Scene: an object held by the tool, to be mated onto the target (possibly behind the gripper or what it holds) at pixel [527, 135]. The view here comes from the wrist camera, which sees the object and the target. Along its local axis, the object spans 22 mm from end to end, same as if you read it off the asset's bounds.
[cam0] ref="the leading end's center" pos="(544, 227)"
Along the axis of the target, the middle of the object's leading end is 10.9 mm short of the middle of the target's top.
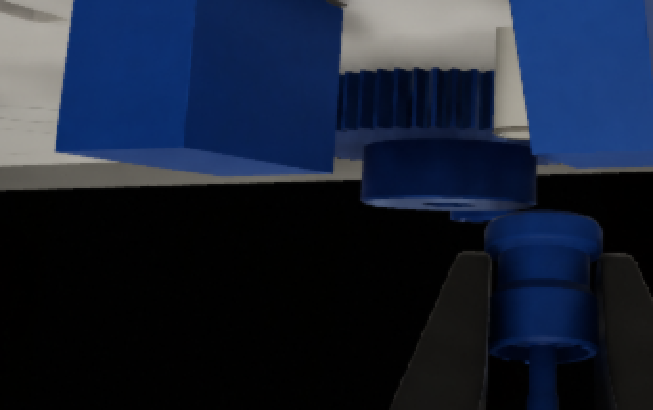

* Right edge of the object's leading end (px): (602, 228)
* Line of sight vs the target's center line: 82.4 degrees
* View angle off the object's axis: 71.9 degrees
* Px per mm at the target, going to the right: 8.1
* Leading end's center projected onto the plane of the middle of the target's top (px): (545, 139)
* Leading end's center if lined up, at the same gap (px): (525, 226)
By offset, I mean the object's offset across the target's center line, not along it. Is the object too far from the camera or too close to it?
Too far from the camera, by 4 mm.
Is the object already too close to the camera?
No
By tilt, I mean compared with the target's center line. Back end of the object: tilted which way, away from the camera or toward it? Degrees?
Toward the camera, 15.4°
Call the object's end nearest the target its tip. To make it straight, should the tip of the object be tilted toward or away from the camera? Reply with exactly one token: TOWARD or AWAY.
TOWARD
